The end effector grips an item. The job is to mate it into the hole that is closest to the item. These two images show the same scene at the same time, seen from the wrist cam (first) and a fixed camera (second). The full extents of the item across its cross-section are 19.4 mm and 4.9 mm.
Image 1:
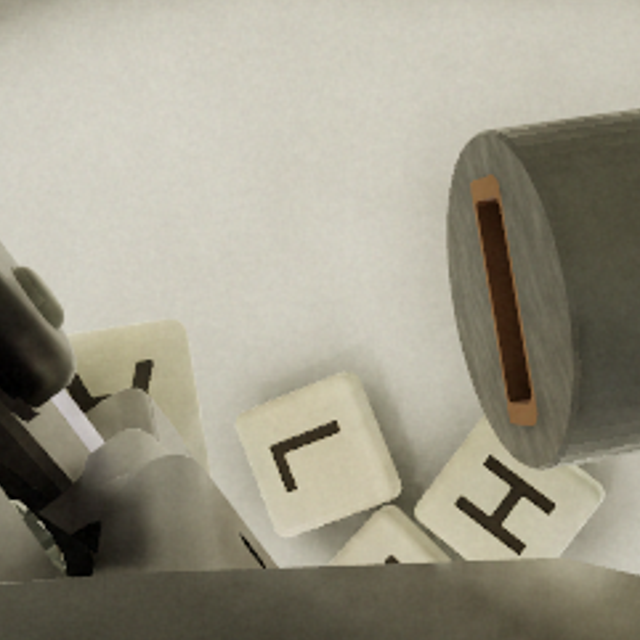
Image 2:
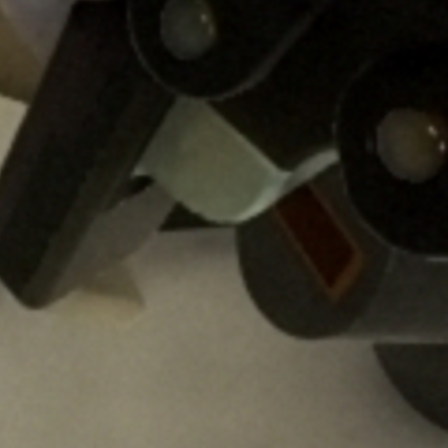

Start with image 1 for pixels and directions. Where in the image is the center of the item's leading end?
[194, 407]
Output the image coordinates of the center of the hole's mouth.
[503, 300]
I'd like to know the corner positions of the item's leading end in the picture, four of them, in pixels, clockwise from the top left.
[171, 320], [188, 315], [219, 498], [201, 498]
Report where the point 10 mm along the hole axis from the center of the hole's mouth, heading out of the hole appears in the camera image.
[412, 315]
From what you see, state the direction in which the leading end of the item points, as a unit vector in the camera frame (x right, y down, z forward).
[0.91, -0.12, 0.39]
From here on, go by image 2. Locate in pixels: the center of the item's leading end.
[115, 269]
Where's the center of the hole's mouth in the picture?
[308, 220]
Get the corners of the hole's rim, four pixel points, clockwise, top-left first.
[287, 156], [356, 252], [329, 289], [265, 192]
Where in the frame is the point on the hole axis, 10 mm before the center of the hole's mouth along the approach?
[256, 215]
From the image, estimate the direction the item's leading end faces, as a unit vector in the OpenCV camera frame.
[0.74, 0.23, 0.63]
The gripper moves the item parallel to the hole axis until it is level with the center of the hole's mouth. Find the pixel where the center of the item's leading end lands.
[304, 280]
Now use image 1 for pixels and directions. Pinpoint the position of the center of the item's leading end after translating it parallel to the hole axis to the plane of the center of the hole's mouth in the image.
[492, 358]
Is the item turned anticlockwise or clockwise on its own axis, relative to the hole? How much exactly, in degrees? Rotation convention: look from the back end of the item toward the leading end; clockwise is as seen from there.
Anticlockwise, 2 degrees
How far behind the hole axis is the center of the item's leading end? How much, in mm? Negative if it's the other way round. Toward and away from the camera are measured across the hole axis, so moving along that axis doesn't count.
7
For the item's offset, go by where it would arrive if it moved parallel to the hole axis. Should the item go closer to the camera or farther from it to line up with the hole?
Closer
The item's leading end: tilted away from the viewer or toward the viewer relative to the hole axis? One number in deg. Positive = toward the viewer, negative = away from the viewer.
-14
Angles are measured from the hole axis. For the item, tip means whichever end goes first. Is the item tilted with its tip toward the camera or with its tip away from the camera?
It's tilted 14° with its tip away from the camera.
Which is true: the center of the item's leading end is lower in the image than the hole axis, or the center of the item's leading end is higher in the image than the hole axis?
Lower
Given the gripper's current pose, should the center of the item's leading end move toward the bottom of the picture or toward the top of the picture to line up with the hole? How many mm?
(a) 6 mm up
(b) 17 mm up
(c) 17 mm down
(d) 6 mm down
a
